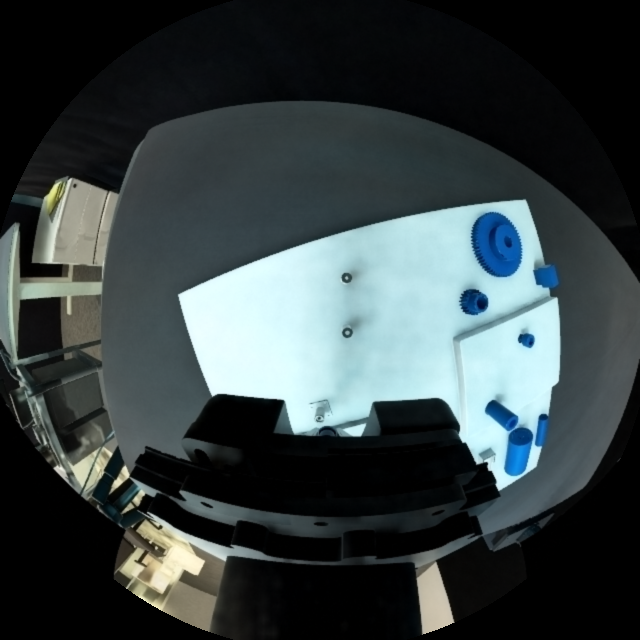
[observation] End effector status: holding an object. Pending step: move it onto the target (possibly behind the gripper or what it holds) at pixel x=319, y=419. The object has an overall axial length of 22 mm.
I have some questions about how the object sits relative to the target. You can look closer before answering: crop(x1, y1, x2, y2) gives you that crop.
crop(280, 380, 380, 480)
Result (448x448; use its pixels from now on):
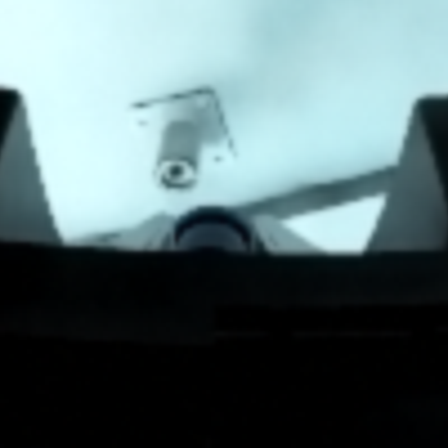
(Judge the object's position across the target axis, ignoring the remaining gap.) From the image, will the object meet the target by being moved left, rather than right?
Yes
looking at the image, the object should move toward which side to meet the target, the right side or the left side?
the left side
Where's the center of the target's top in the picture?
(176, 176)
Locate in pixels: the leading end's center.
(211, 241)
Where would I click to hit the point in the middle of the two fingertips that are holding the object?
(209, 234)
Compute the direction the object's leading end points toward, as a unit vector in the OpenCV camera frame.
[0.06, 0.02, 1.00]
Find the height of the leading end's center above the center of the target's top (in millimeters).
21 mm
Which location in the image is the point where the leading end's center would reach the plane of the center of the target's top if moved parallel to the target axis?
(215, 179)
